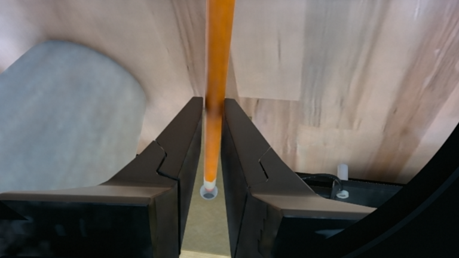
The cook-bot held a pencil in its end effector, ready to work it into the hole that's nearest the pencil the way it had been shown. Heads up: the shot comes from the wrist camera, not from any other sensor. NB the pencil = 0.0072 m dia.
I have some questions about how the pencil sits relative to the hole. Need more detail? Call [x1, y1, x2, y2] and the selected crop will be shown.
[160, 140, 260, 240]
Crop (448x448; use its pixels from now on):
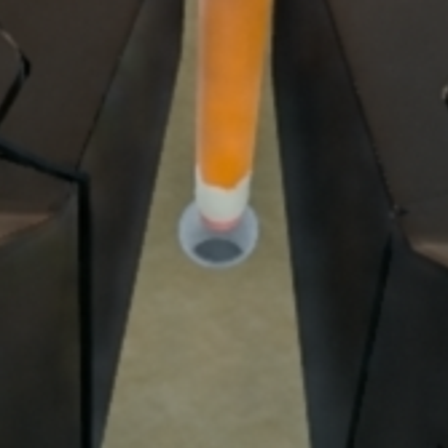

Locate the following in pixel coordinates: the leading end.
(220, 210)

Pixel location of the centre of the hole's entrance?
(218, 229)

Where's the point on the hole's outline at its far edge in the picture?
(220, 196)

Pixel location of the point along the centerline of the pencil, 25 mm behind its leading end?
(224, 148)

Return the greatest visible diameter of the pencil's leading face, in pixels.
44

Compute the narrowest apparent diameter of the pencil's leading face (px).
42

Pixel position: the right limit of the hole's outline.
(254, 231)

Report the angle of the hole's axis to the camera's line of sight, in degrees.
22

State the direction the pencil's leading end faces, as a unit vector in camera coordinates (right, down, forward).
[-0.07, 0.47, 0.88]

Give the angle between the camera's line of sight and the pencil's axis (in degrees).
18

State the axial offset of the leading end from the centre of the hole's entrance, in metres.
0.011

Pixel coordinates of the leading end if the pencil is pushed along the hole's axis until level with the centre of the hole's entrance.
(219, 240)

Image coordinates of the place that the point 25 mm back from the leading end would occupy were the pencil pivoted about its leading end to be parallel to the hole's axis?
(224, 134)

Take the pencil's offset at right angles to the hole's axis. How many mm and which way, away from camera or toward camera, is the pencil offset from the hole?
2 mm toward the camera.

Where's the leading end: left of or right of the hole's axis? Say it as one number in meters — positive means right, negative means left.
0.000

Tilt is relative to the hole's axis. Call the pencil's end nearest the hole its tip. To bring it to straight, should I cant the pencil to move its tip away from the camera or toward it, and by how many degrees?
Tip toward the camera, 4°

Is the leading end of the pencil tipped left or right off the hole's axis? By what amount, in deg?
0 degrees

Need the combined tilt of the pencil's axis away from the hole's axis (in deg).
5
